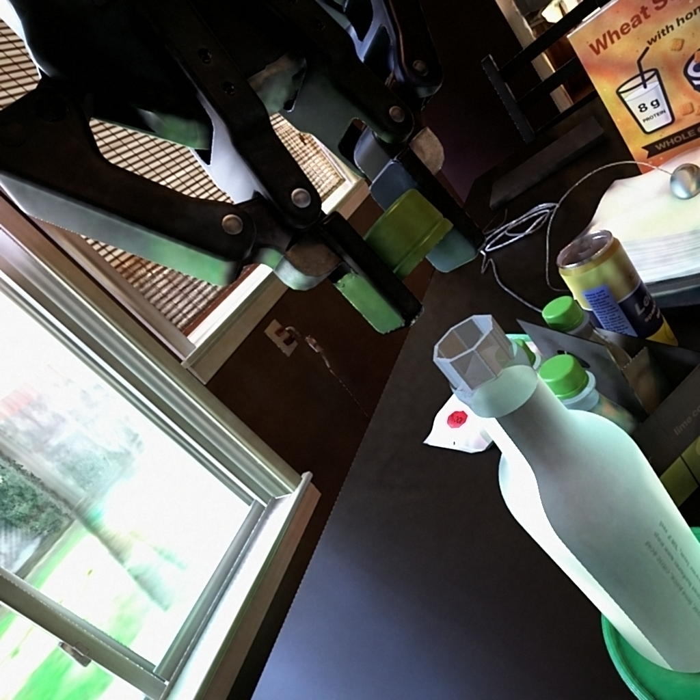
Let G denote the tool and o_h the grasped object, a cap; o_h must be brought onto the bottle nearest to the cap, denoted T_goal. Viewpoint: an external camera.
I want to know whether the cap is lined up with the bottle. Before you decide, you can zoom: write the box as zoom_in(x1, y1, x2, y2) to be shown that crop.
zoom_in(370, 240, 610, 480)
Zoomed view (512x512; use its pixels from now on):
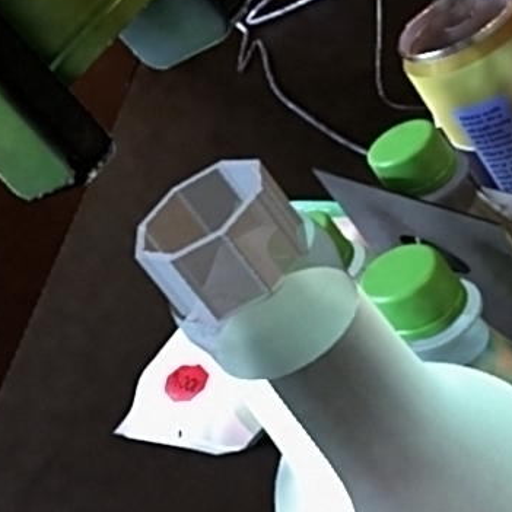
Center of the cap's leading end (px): (107, 44)
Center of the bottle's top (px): (196, 209)
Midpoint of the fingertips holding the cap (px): (139, 107)
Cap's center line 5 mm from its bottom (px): (81, 19)
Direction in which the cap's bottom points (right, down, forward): [0.73, 0.68, 0.04]
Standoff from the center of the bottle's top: 27 mm
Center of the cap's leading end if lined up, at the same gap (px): (87, 68)
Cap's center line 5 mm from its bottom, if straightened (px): (86, 16)
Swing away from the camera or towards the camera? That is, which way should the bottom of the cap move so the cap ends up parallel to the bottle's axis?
Away
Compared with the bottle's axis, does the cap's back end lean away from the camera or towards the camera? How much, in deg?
14° away
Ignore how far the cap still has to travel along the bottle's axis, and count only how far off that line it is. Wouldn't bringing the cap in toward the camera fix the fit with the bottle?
Yes
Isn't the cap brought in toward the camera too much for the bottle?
No
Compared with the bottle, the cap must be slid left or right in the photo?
Left
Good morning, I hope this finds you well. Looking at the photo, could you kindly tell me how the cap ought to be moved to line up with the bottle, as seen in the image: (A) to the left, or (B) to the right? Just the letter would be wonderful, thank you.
A
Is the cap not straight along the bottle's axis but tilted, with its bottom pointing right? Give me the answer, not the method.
Yes
